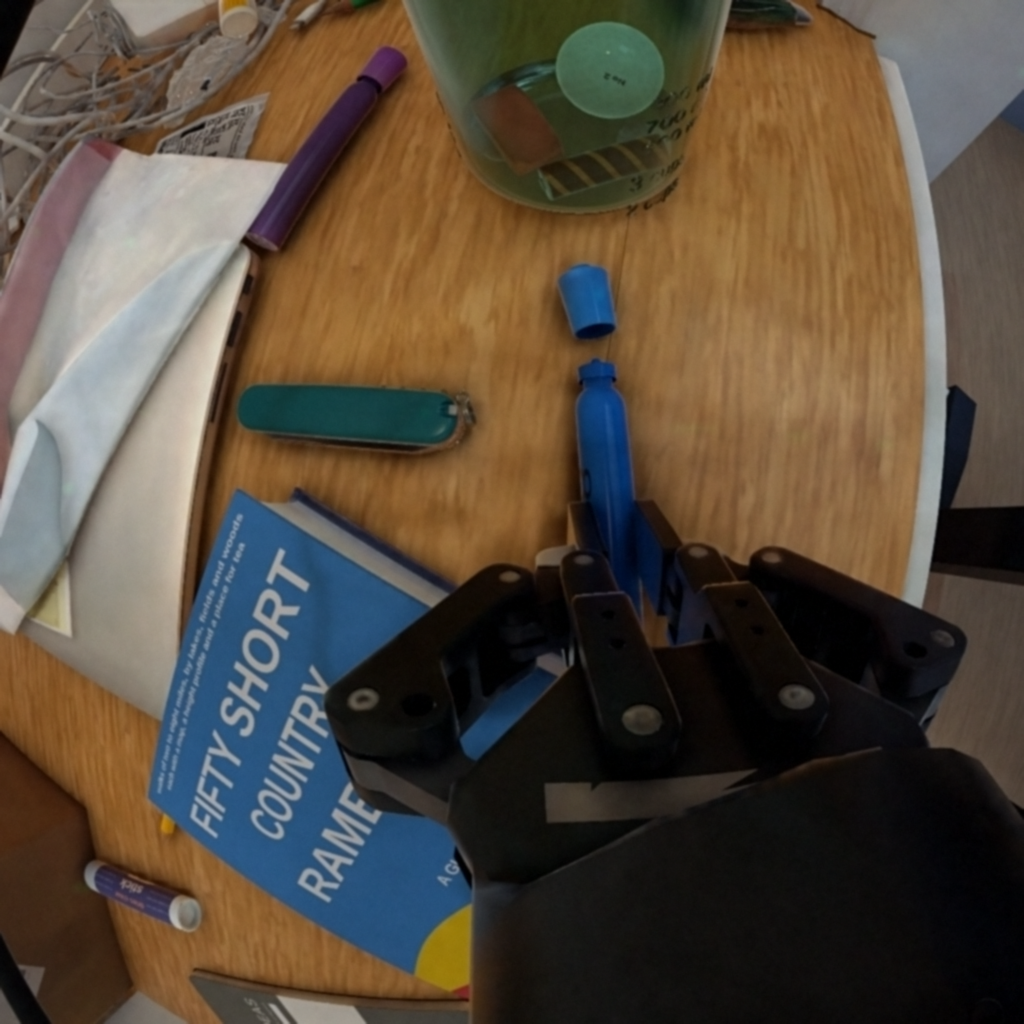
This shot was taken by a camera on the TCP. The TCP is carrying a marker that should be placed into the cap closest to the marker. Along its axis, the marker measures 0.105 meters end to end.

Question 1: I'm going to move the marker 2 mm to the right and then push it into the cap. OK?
Not yet. Swing the marker's tail end 6° to the right, pivoting on its leading end. Then make that move, and slide it straight in.

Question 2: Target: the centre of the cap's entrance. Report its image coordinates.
(595, 331)

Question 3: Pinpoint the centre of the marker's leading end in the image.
(595, 357)

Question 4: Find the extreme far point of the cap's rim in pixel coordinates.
(596, 338)

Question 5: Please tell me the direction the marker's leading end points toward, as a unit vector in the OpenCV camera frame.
[-0.07, -1.00, 0.02]

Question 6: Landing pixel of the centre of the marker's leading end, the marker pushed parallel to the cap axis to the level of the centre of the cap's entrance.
(589, 332)

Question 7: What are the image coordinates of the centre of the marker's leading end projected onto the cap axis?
(601, 357)
